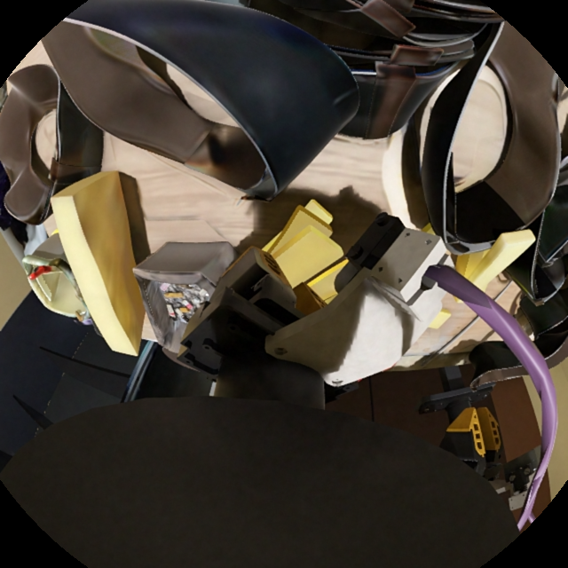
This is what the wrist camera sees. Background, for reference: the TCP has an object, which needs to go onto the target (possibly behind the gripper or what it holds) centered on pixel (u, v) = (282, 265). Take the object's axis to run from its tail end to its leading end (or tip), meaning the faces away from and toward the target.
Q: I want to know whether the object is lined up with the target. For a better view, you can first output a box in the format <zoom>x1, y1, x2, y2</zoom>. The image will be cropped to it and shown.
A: <zoom>200, 170, 360, 330</zoom>
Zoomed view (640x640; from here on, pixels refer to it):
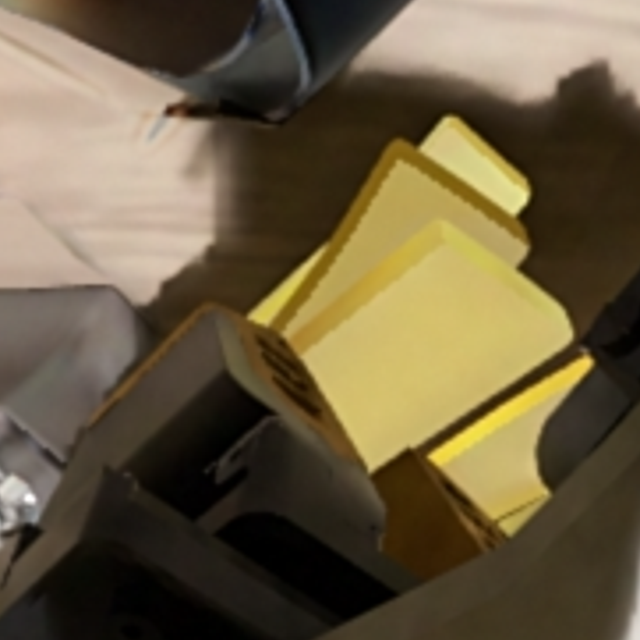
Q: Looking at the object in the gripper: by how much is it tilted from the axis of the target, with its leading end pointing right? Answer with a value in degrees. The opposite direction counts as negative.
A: 0
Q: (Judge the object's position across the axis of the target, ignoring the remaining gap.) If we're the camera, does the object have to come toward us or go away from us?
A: toward us
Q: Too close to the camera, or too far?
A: Too far.
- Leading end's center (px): x=327, y=395
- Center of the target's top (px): x=329, y=381
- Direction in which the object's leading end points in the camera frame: [0.11, -0.67, 0.74]
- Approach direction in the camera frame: [0.10, -0.66, 0.75]
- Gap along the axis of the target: 1.1 mm
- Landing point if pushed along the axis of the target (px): x=328, y=392
